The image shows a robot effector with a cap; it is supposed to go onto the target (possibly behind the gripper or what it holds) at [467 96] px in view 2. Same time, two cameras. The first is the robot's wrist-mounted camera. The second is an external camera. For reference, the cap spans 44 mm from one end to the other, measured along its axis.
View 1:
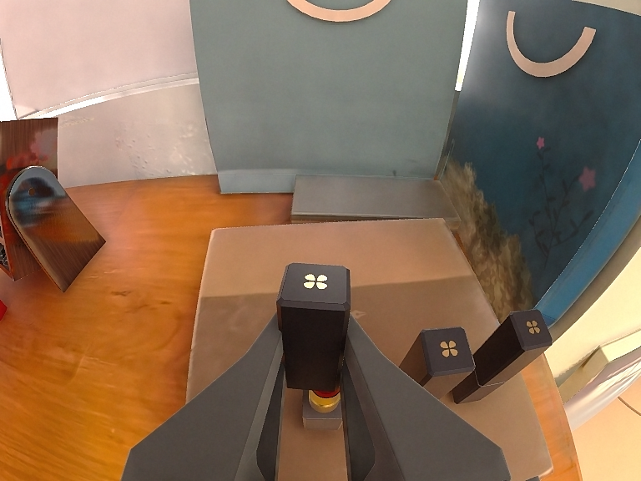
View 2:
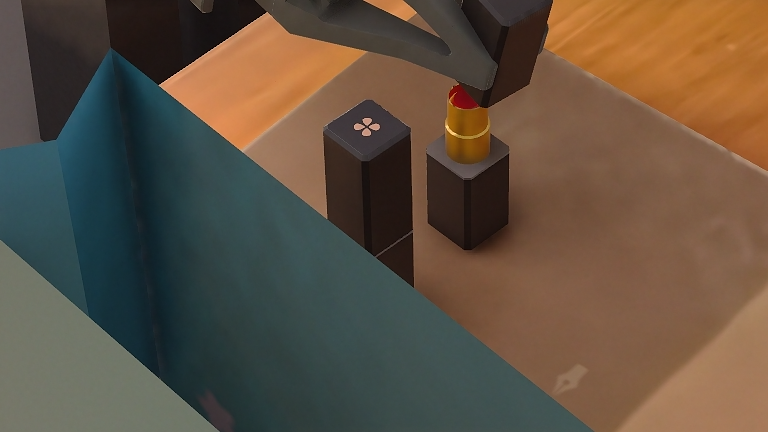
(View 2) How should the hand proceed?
Tilt the cap's back end 9 deg left and 10 deg away from the camera, pivoting on its leading end. Shift the cap 6.4 mm left and 1.3 mm towards the camera. Then push it straight on.
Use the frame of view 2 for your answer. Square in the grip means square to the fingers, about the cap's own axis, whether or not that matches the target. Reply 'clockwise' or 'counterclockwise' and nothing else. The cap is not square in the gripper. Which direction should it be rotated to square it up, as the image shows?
counterclockwise
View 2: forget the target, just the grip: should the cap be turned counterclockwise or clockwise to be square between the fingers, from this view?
counterclockwise
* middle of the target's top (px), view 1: [326, 383]
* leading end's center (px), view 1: [313, 368]
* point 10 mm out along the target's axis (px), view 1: [327, 375]
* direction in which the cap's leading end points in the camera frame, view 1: [-0.03, 0.86, 0.50]
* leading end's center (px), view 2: [488, 73]
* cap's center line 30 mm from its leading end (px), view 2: [503, 16]
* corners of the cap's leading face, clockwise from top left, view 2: [442, 65], [492, 37], [533, 82], [483, 110]
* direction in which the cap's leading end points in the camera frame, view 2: [-0.13, 0.55, 0.82]
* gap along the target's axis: 8.5 mm
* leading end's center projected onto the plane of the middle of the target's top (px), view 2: [487, 93]
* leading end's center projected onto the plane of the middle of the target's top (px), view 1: [312, 375]
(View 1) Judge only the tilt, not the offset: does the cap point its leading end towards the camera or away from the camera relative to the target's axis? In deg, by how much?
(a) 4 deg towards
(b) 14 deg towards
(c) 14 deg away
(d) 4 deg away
b
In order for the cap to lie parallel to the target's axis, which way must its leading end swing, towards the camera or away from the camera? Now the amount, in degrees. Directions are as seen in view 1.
away, 14 deg
